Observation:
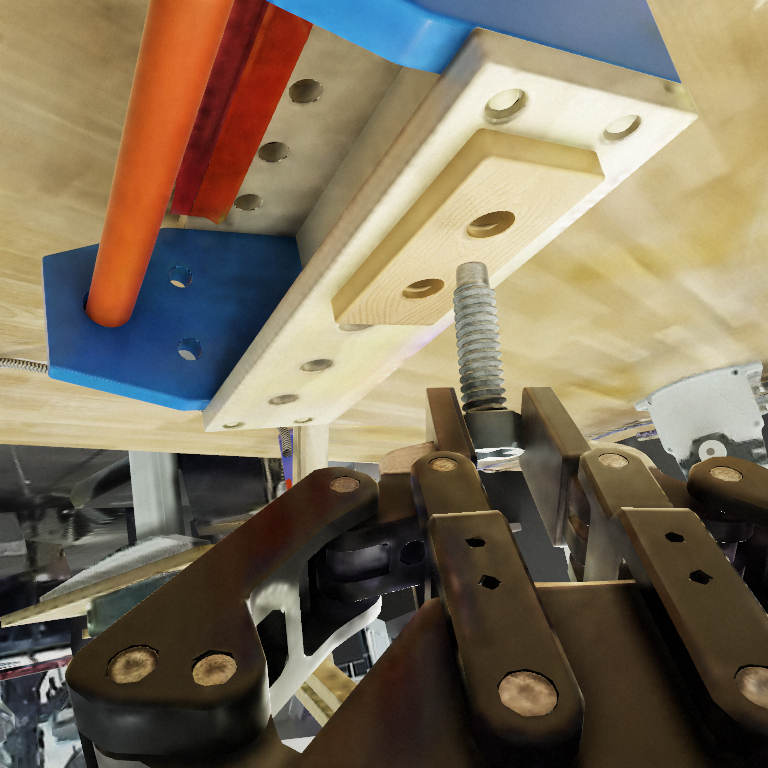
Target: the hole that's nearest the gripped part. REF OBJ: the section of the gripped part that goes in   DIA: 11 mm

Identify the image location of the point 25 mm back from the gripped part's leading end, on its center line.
(479, 355)
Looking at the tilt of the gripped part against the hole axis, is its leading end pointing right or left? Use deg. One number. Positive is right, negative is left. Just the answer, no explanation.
9
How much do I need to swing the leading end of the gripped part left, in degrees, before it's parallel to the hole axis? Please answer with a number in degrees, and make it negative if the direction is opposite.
9
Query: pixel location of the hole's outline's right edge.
(515, 217)
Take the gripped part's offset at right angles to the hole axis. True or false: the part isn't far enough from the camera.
True
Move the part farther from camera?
Yes
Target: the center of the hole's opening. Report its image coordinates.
(491, 225)
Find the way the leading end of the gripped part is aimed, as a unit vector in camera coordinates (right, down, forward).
[-0.05, -0.96, 0.28]
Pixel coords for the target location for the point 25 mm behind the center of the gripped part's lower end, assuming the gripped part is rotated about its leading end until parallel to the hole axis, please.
(495, 352)
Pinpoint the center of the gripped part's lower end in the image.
(471, 267)
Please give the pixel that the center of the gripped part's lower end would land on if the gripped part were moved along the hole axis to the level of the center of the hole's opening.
(461, 231)
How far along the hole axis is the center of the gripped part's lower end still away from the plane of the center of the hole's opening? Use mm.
11 mm
